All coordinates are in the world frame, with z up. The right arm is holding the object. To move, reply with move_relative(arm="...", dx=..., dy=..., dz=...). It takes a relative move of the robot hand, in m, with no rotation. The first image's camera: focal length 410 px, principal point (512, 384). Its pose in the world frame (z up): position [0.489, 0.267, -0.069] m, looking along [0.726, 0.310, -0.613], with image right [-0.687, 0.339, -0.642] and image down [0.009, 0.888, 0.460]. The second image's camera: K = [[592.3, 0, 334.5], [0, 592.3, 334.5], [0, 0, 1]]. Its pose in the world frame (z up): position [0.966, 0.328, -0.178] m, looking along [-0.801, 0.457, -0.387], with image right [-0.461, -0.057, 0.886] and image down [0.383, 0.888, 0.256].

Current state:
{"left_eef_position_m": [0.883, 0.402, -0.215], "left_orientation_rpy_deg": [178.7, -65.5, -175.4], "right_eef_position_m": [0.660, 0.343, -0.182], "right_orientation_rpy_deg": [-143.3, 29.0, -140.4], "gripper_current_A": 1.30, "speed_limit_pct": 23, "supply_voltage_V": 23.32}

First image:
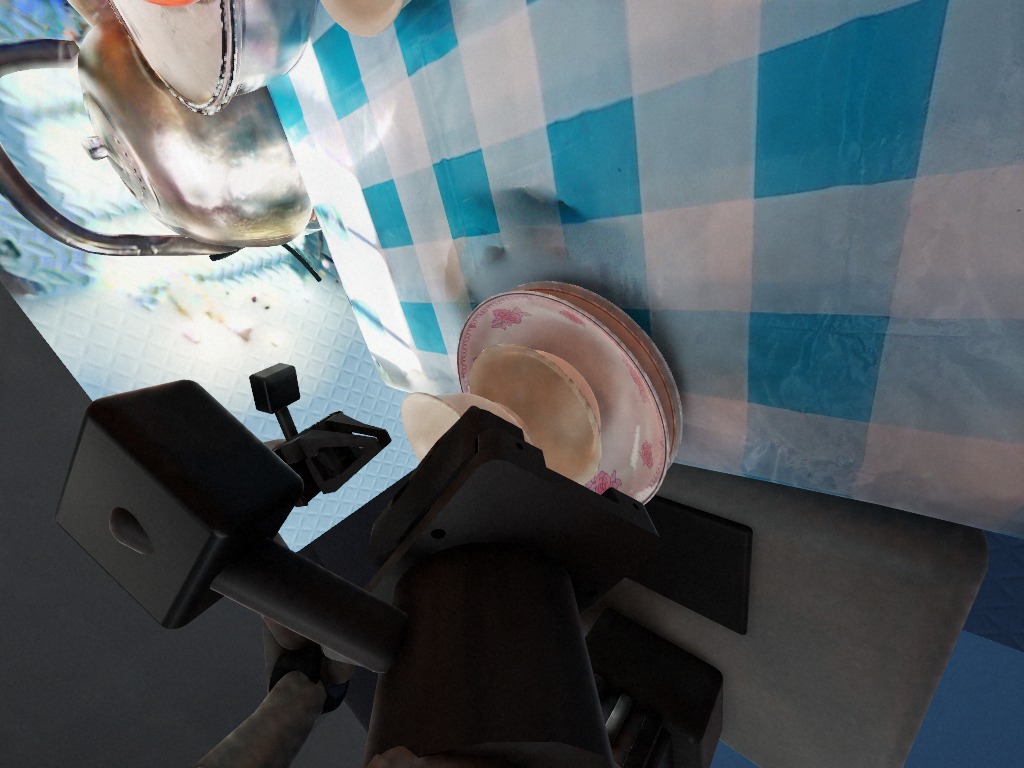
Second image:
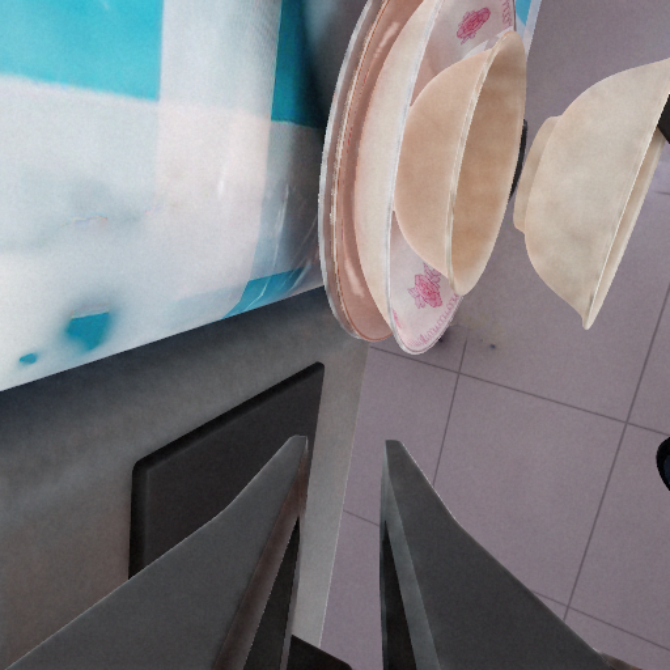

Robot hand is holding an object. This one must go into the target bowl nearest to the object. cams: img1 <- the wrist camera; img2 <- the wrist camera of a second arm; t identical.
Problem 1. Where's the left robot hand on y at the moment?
0.402 m

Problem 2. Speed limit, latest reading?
23%

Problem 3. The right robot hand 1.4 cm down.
move_relative(arm="right", dx=0.000, dy=0.000, dz=-0.014)
